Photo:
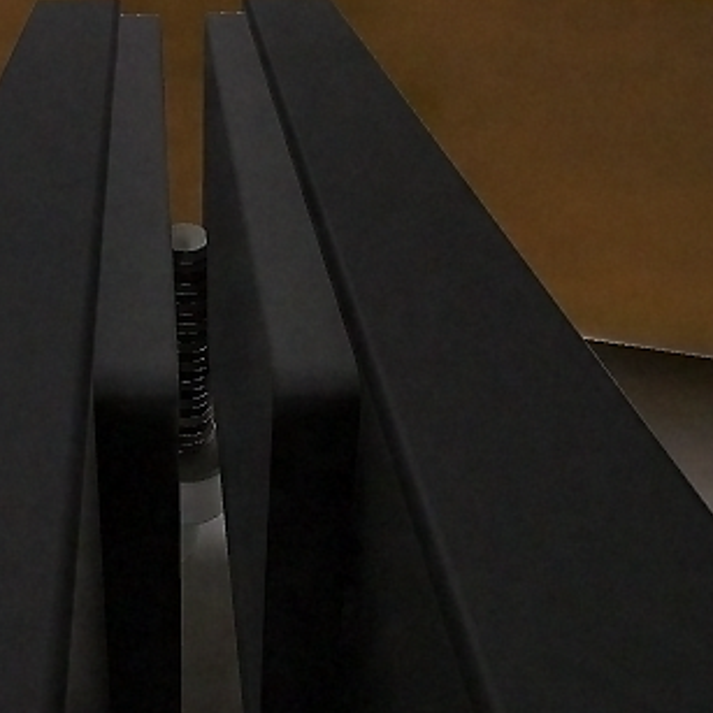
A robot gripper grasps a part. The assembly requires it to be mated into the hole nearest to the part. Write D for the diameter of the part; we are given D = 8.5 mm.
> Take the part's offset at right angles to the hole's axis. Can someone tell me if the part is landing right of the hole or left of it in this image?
It's landing right of it.

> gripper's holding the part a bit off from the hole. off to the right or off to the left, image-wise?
to the right

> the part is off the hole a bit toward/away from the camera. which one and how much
toward, 3 mm
